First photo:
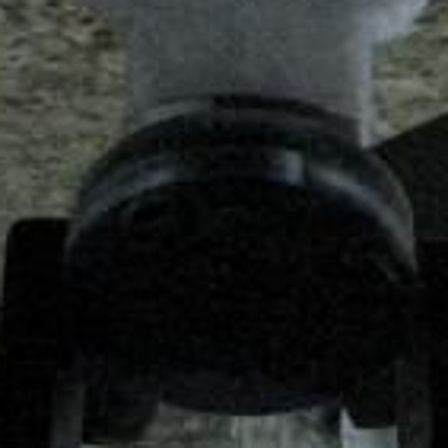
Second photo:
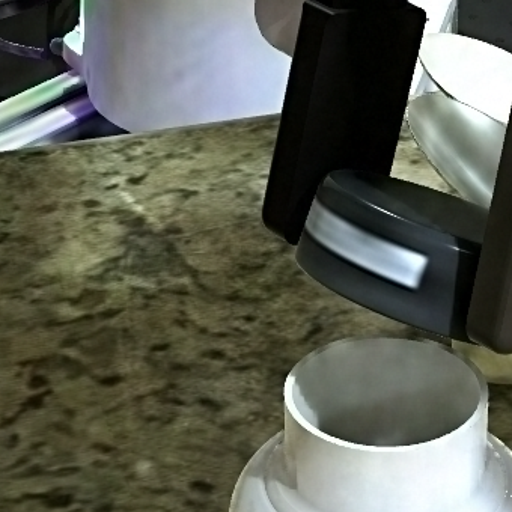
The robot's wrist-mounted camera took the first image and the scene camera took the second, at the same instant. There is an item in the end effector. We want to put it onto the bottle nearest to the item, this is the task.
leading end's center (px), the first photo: [242, 230]
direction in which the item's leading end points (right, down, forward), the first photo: [0.02, -0.77, 0.64]
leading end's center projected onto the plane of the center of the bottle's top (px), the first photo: [246, 119]
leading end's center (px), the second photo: [417, 299]
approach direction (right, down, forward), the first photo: [0.03, -0.97, 0.23]
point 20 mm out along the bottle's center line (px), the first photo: [239, 292]
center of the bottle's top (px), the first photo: [245, 136]
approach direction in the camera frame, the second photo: [0.00, 0.84, 0.54]
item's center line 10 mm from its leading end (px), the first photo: [239, 297]
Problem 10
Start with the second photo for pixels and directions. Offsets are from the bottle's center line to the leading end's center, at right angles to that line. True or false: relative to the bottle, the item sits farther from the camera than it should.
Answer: True
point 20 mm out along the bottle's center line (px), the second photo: [387, 280]
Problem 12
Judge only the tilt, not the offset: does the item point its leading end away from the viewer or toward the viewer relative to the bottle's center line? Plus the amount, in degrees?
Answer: 20 degrees toward
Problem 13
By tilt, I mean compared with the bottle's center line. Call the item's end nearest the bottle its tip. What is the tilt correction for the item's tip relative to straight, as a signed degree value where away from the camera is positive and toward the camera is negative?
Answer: +20°
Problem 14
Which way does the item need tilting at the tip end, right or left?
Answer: Right
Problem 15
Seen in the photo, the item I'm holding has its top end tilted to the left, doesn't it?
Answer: No
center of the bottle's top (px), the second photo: [386, 390]
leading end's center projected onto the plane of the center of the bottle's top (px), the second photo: [416, 373]
